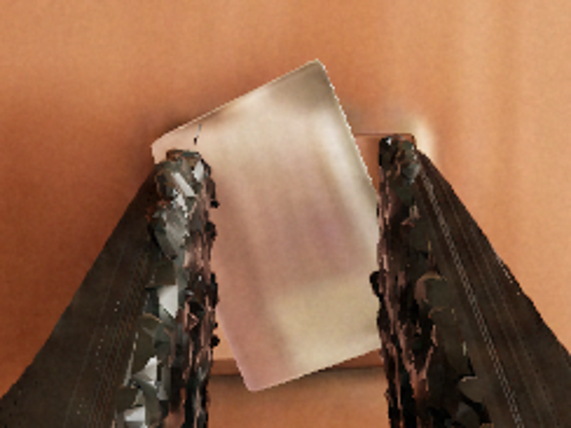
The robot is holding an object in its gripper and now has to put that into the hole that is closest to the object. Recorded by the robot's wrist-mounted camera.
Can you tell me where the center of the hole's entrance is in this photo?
(287, 255)

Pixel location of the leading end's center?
(285, 225)

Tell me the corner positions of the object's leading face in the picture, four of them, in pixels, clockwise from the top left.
(143, 130), (319, 57), (423, 312), (254, 378)

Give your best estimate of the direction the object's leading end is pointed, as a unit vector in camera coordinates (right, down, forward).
[0.01, -0.06, 1.00]

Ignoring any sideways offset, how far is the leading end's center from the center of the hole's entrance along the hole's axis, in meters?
Hard to tell when looking along the axis: about 0.0020 to 0.0140 m. A side view would settle it.

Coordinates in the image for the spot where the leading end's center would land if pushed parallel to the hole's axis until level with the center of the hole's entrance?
(285, 220)

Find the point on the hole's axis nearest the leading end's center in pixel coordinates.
(288, 262)

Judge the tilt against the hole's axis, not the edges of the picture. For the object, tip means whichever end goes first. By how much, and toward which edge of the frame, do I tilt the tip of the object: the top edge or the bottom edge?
7° toward the bottom edge

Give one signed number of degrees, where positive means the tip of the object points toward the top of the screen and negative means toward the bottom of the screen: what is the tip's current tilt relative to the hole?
7

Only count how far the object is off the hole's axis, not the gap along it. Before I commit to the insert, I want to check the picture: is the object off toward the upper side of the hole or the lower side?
It's off toward the upper side in the picture.

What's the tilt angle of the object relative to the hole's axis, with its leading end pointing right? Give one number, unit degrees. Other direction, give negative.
1
